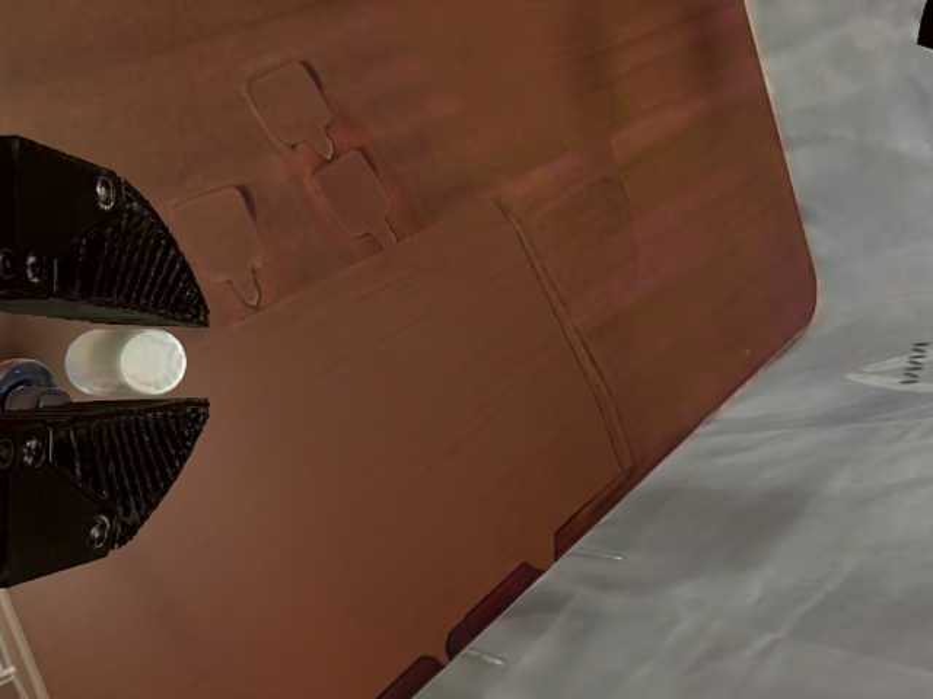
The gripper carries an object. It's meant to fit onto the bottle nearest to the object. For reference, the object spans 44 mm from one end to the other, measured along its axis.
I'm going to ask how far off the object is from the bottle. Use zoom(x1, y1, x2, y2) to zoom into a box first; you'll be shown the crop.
zoom(10, 240, 200, 430)
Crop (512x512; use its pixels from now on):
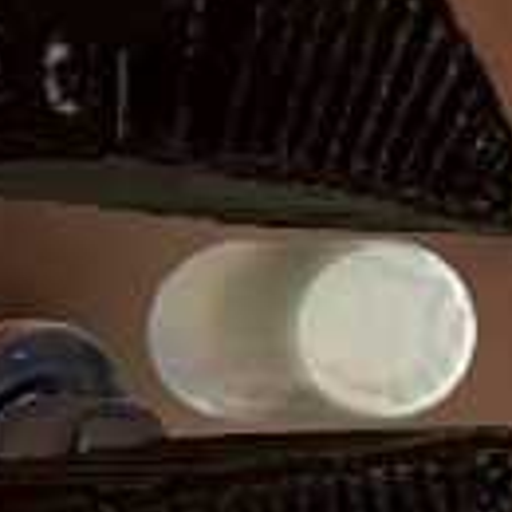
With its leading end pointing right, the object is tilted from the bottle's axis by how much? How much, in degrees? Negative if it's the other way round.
0
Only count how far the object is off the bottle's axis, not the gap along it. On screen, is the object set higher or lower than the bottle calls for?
higher
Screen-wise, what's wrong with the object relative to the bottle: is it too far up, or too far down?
It's too far up on the screen.
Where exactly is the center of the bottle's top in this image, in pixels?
(113, 454)
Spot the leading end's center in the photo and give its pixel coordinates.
(244, 330)
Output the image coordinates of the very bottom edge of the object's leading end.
(243, 420)
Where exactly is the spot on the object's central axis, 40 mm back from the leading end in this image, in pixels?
(373, 330)
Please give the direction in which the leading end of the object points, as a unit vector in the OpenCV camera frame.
[-0.63, 0.01, 0.78]
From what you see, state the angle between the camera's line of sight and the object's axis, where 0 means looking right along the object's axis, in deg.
14°
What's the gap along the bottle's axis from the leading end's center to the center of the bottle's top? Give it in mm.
Can't tell exactly when looking along the axis: about 45 to 74 mm. A look from the side would help.
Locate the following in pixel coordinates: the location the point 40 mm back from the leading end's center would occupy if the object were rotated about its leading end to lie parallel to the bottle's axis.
(376, 326)
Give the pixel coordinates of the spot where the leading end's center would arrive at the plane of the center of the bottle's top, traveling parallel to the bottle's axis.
(116, 334)
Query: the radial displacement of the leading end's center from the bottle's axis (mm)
14.1 mm
